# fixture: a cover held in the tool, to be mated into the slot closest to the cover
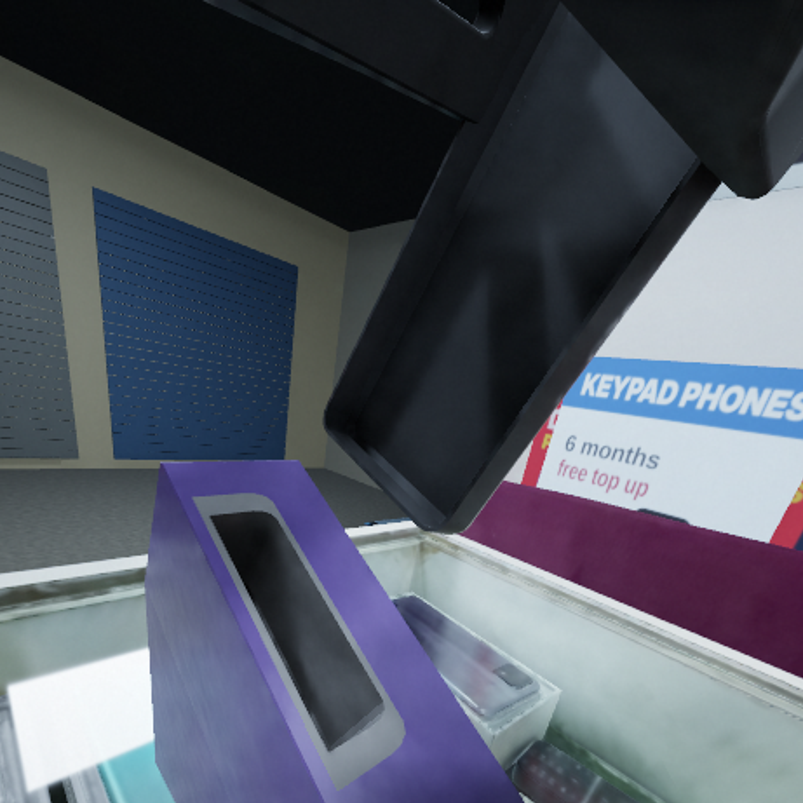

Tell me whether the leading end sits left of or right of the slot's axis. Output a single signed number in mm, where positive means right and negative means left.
1.6
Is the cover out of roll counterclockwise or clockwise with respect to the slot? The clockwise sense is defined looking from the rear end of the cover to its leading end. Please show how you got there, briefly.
Across its leading end, its midline runs from (334, 431) to (442, 539)
Matched to the slot, that would run from (326, 428) to (449, 540)
So it's rolled about 7° clockwise
Answer: Clockwise
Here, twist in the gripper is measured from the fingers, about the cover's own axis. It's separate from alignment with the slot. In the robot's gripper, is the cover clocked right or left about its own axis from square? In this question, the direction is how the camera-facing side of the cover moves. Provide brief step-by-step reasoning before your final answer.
Across its leading end, its midline runs from (334, 431) to (442, 539)
Square in the fingers, that would run from (326, 428) to (449, 540)
So it's rolled about 6° left
Answer: Left
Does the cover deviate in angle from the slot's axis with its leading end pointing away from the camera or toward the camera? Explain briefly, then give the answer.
If it were straight, the cover would be seen about 59° from end-on
It's seen about 75° from end-on
Its rear end leans 75 - 59 = 16° away from the camera, so its leading end points toward the camera
Answer: Toward
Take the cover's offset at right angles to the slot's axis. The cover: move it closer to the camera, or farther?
Closer
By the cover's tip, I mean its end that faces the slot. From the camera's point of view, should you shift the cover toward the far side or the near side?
The near side
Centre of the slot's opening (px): (294, 608)
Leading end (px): (381, 478)
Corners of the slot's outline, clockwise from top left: (208, 515), (271, 509), (391, 714), (328, 752)
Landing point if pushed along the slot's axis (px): (349, 530)
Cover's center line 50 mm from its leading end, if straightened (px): (534, 224)
